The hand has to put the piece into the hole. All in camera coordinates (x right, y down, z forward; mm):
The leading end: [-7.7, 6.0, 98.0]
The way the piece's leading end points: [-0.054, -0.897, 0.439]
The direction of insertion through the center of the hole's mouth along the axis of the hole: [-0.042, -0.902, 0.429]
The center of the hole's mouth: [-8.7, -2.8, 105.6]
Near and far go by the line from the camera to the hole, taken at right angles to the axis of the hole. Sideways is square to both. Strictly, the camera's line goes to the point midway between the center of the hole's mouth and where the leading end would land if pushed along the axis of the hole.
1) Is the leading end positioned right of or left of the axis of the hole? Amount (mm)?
Right, 0.3 mm
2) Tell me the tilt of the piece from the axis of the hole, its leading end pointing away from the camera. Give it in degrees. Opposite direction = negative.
1
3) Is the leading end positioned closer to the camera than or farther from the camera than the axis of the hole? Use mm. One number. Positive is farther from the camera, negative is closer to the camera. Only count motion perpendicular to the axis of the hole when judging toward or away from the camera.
-3.2
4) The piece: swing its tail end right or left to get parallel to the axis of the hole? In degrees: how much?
Left, 1 degree
